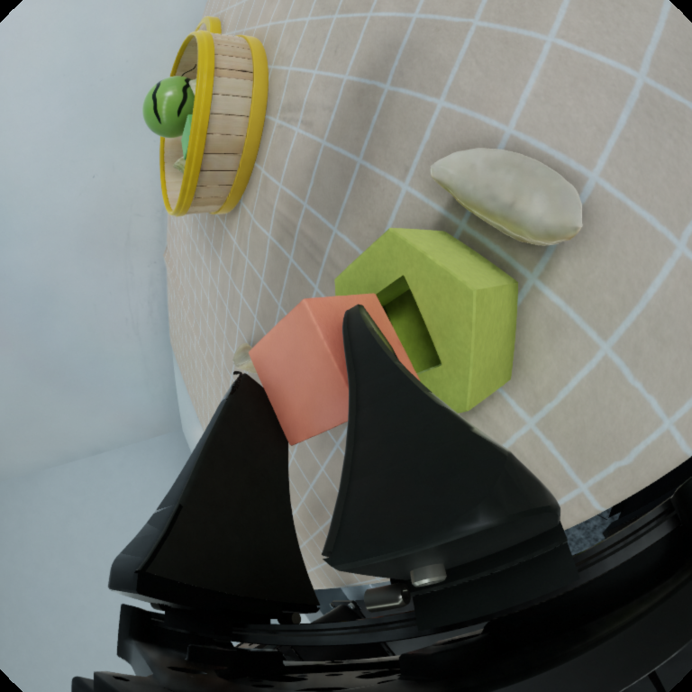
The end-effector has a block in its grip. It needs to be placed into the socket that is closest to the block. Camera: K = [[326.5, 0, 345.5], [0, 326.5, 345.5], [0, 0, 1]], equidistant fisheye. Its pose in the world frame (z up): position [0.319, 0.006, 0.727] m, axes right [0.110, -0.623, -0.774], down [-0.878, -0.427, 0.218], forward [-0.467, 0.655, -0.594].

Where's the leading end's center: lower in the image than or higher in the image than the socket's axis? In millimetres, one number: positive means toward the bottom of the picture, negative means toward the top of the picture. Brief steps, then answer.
Leading end at (364, 357), socket at (392, 335)
Gap along the axis ≈ 14.5 mm
Pushed straight in, it lands at (391, 348)
Its miss has a component of 12.0 px toward the bottom of the picture
Scale that way ≈ 2.52 px/mm
Offset = 12.0 / 2.52 = 4.8 mm
Answer: 4.8
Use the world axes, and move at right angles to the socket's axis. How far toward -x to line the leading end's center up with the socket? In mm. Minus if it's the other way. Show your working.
Move toward the bottom of the picture ≈ -4.8 mm, along [-0.79, -0.61, 0.00]
Move further from the camera ≈ -2.7 mm, along [-0.61, 0.79, 0.00]
x: -4.8 × -0.79 + -2.7 × -0.61 = 5.4 mm
Answer: -5.4
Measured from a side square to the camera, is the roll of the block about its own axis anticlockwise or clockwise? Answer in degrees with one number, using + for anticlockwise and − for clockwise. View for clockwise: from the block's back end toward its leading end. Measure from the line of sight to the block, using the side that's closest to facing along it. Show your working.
Across its leading end, its midline runs from (343, 316) to (385, 399)
Square to the camera, that would run from (349, 312) to (378, 401)
So it's rolled about 11° anticlockwise
Answer: 11
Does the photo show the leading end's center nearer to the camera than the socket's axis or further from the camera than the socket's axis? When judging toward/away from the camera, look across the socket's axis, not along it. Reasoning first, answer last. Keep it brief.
Leading end at (364, 357), socket at (392, 335)
Gap along the axis ≈ 14.5 mm
Pushed straight in, it lands at (391, 348)
Its miss has a component of 4.8 px further from the camera
Scale that way ≈ 1.76 px/mm
Offset = 4.8 / 1.76 = 2.7 mm
Answer: further
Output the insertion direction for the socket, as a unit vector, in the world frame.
[0.00, 0.00, -1.00]
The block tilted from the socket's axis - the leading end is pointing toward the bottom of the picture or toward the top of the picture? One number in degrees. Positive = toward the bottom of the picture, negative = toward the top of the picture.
0
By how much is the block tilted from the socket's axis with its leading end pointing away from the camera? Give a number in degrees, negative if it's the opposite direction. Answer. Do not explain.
13
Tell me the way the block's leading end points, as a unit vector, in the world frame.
[-0.14, 0.18, -0.97]
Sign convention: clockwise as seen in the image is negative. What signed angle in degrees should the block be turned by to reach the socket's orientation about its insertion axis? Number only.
-5
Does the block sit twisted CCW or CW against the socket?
It sits twisted 5° CCW.
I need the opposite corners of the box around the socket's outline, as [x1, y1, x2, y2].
[351, 274, 442, 387]
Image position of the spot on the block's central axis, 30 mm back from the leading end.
(306, 376)
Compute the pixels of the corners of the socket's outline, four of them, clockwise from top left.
(351, 312), (403, 274), (442, 365), (381, 387)
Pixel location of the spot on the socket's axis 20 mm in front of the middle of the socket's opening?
(353, 346)
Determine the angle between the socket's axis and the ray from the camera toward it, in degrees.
45 deg
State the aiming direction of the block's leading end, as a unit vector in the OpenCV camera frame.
[0.63, -0.17, 0.76]
